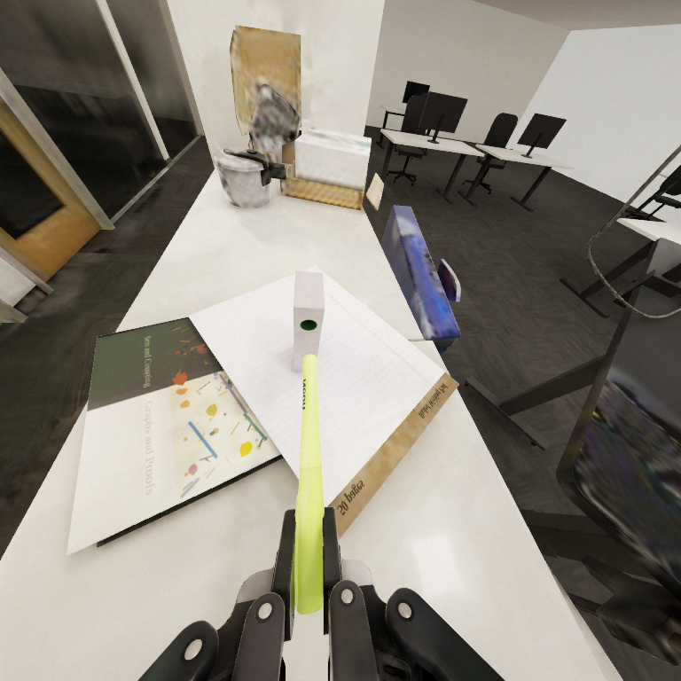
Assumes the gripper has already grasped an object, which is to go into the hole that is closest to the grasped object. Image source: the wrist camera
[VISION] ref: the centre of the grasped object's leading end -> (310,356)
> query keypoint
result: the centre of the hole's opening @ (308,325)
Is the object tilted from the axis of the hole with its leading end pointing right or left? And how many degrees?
0 degrees

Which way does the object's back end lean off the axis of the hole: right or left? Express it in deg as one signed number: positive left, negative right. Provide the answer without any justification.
0

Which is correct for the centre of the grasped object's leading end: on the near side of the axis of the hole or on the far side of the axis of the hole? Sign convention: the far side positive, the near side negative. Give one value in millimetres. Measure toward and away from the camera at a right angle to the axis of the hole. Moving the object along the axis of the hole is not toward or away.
4.1

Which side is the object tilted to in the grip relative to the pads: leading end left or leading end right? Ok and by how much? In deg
Left, 1 degree

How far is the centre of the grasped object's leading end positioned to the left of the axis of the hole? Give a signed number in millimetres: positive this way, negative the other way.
-1.0

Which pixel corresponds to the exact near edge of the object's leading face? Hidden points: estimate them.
(310,353)

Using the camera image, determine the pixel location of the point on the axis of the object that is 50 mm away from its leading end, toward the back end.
(309,421)

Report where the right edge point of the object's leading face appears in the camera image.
(316,356)

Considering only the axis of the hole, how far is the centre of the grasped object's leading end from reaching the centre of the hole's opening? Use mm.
29.2 mm

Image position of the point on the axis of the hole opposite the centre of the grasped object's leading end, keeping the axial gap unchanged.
(308,354)

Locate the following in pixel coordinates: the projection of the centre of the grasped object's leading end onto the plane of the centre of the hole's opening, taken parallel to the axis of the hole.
(309,328)
